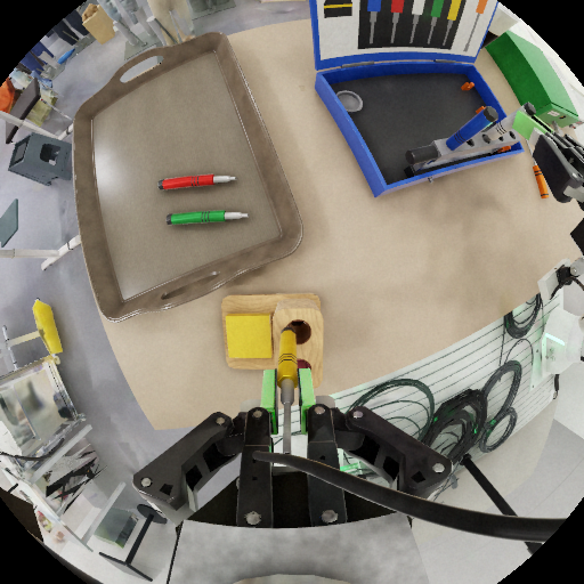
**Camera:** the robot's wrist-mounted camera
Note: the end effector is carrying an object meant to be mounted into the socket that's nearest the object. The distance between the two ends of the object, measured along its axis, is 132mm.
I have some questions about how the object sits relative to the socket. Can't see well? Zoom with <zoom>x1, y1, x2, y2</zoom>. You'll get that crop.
<zoom>230, 270, 350, 390</zoom>
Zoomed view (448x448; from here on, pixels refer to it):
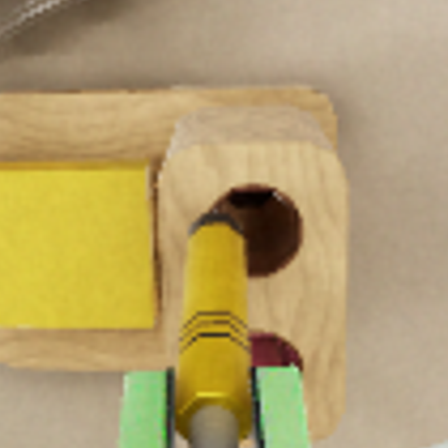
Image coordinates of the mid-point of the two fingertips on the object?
(214, 414)
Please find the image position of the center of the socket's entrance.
(253, 232)
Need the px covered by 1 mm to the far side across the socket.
3.9
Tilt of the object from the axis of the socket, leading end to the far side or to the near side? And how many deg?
9.0° to the near side
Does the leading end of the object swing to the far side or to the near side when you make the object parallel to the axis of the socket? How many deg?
9.0° to the far side
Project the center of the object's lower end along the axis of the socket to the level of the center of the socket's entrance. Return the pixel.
(216, 231)
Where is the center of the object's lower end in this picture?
(216, 235)
